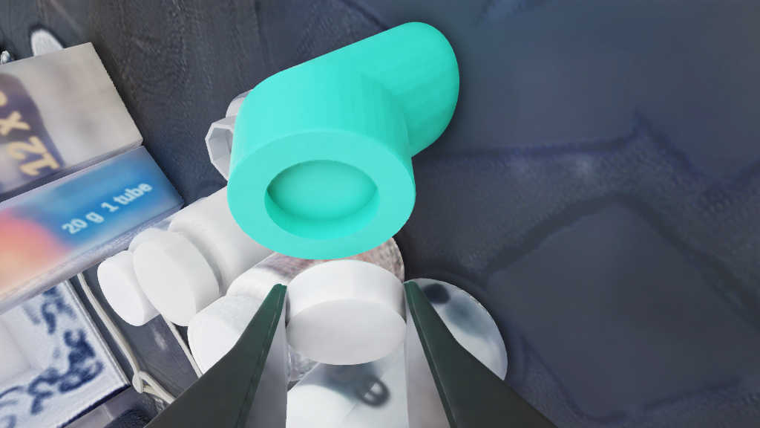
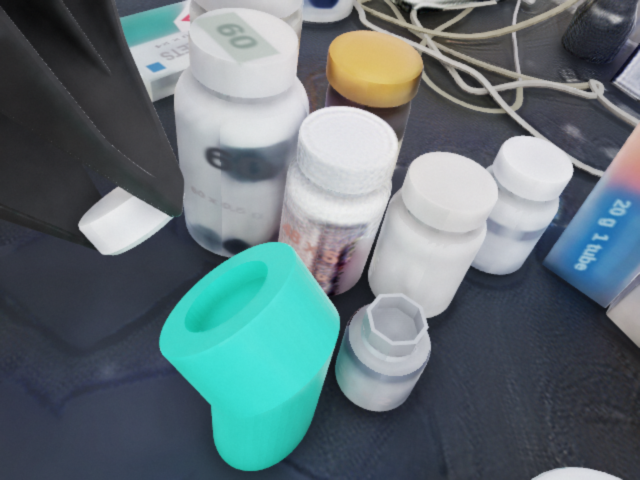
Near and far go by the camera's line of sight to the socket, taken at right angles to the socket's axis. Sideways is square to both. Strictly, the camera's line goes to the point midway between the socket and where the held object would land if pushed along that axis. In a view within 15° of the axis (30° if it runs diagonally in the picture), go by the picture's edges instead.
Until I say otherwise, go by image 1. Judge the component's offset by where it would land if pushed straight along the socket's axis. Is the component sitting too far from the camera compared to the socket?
No
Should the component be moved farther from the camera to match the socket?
Yes
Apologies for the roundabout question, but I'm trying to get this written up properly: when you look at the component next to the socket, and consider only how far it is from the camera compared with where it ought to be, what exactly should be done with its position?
Move it farther from the camera
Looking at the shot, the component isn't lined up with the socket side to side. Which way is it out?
Right
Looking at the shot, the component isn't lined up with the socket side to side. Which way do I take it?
Left
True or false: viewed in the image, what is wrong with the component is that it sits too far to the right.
True
